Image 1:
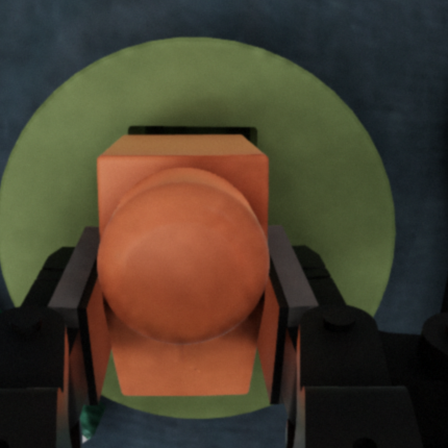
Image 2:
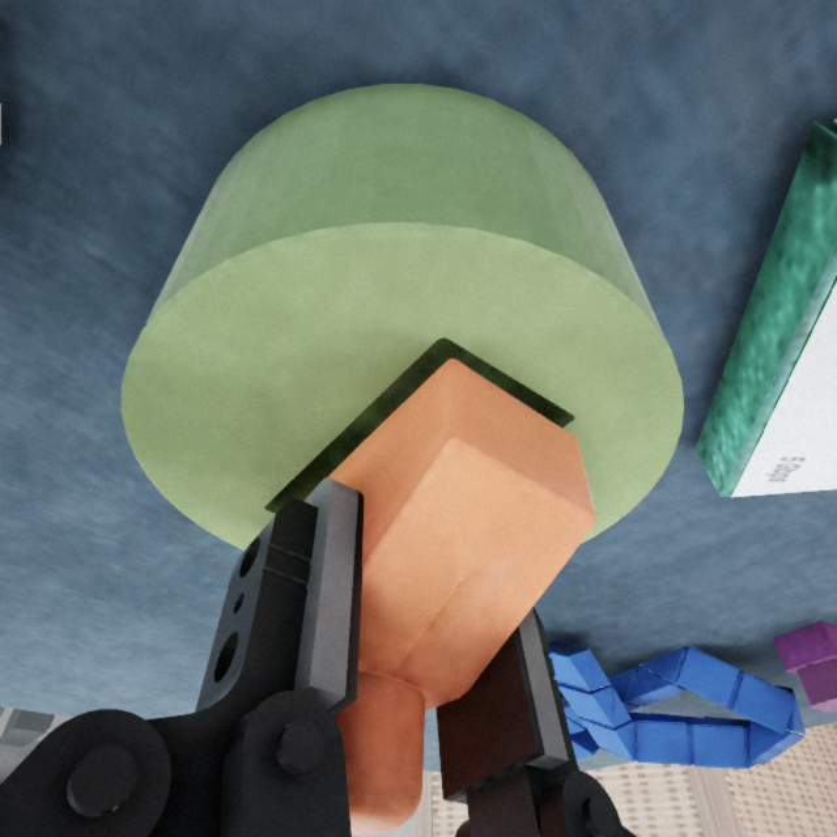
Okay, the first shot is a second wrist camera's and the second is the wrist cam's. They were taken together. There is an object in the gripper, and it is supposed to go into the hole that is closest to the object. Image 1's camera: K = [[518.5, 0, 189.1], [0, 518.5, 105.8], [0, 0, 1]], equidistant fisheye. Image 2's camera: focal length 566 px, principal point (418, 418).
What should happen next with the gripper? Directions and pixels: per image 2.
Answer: Tilt the object's tail end 3° to the far side, pivoting on its leading end. Shift the object 1.6 mm left. Then slide it straight in.
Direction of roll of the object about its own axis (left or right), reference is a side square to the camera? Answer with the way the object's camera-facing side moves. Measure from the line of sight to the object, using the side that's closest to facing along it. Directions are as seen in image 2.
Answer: right
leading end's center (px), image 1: (184, 256)
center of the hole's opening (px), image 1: (191, 249)
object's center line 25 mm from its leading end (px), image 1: (183, 293)
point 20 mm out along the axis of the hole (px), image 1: (186, 275)
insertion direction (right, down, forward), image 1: [0.06, -0.03, 1.00]
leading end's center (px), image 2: (412, 485)
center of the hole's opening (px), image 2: (404, 467)
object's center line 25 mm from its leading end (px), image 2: (406, 597)
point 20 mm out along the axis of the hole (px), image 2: (403, 553)
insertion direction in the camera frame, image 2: [0.00, -0.75, 0.66]
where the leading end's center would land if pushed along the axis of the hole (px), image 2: (412, 469)
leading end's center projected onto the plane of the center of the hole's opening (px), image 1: (185, 251)
